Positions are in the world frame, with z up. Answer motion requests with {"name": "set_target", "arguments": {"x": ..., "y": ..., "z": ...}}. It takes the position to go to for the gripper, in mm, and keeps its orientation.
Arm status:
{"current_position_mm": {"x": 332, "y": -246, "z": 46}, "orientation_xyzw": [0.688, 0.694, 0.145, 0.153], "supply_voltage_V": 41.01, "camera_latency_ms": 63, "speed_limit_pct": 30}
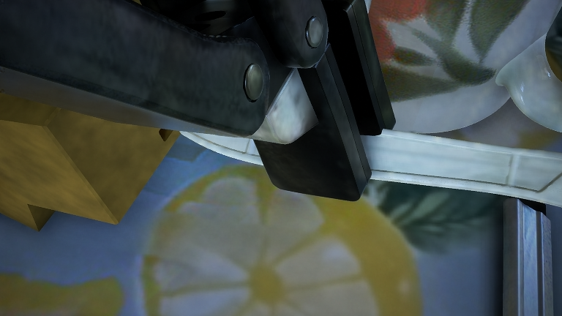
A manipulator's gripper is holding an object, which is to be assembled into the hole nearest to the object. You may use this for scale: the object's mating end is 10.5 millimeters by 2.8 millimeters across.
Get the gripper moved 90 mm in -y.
{"name": "set_target", "arguments": {"x": 332, "y": -336, "z": 46}}
